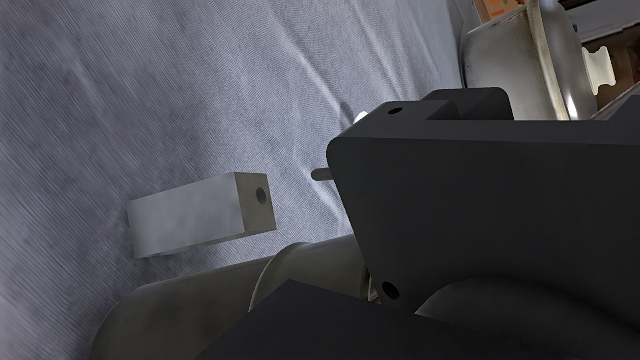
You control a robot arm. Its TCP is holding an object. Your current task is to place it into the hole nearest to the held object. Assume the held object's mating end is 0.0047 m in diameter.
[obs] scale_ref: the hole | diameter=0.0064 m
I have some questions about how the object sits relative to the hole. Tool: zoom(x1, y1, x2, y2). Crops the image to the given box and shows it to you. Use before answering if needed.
zoom(240, 140, 340, 240)
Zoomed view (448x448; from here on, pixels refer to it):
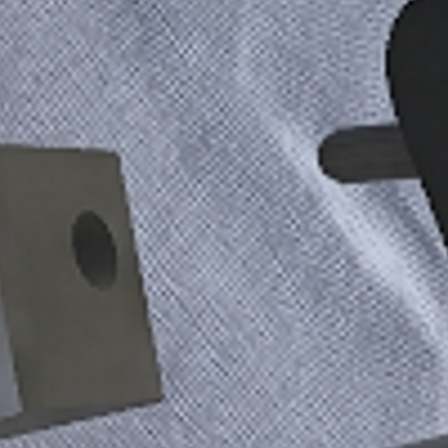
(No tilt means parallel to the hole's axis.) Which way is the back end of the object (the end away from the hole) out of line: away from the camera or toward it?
Toward it
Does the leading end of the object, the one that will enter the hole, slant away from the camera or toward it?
away
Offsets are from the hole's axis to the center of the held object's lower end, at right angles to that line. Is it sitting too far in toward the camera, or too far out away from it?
Too far out away from it
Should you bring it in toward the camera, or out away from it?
In toward the camera
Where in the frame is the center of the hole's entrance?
(95, 250)
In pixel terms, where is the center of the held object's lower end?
(328, 157)
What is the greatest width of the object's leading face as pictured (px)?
57
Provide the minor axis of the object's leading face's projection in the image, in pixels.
33
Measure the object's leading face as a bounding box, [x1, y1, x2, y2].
[311, 129, 345, 186]
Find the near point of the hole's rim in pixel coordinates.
(74, 256)
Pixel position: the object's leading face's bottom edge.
(332, 186)
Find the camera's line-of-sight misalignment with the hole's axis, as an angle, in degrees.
58.8
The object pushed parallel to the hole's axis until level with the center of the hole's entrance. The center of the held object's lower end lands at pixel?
(109, 216)
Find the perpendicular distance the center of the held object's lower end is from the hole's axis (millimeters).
4.2
